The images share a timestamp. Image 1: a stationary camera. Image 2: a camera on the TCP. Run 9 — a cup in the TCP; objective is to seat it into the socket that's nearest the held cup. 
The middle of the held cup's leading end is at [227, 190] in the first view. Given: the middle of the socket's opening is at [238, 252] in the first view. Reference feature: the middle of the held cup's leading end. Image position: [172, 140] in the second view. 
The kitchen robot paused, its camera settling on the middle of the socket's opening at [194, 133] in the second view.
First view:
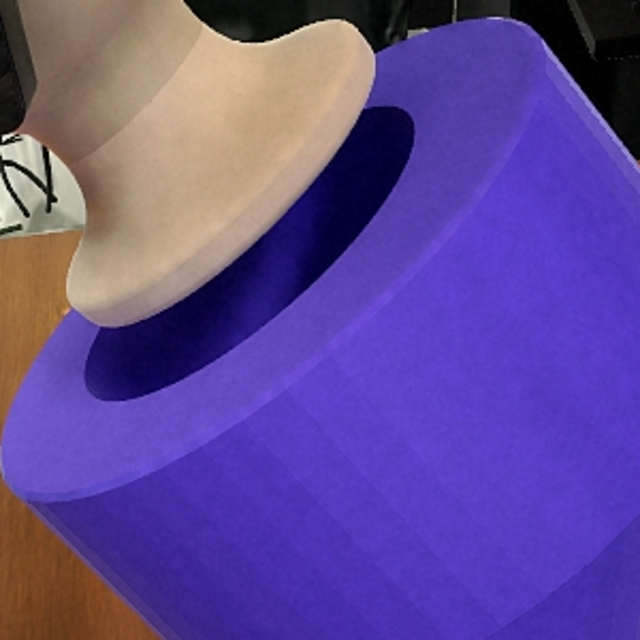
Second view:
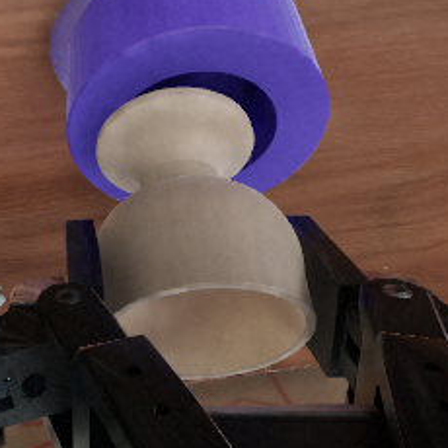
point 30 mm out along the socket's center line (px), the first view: [51, 42]
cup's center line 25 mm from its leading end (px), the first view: [67, 28]
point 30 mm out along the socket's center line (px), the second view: [209, 218]
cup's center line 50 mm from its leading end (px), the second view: [199, 306]
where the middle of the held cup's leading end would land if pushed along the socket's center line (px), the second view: [170, 129]
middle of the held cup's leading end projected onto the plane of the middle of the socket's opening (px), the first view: [251, 218]
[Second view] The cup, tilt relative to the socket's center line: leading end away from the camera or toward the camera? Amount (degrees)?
toward, 3 degrees
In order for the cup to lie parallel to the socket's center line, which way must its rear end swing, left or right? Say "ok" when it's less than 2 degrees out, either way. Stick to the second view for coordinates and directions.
ok
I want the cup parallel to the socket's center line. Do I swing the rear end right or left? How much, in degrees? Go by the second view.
left, 1 degree
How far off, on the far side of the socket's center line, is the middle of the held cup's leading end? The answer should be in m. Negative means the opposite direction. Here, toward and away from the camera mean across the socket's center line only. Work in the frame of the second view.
-0.0030
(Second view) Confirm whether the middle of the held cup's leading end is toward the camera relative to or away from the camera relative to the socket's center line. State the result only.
toward
